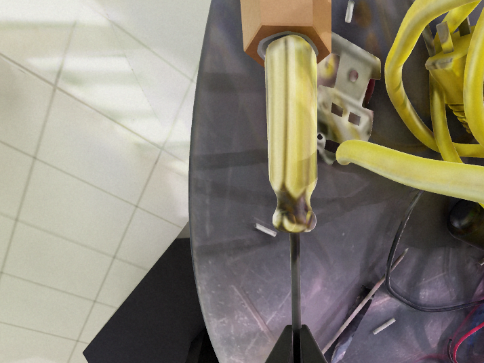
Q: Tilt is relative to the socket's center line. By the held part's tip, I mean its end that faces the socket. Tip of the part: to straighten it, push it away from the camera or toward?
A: Toward
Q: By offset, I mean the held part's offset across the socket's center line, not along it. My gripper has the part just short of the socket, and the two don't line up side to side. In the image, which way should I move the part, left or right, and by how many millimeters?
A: Left, 1.0 mm
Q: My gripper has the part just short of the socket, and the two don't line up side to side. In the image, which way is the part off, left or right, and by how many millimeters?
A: Right, 1.0 mm
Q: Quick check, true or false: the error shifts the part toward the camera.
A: True
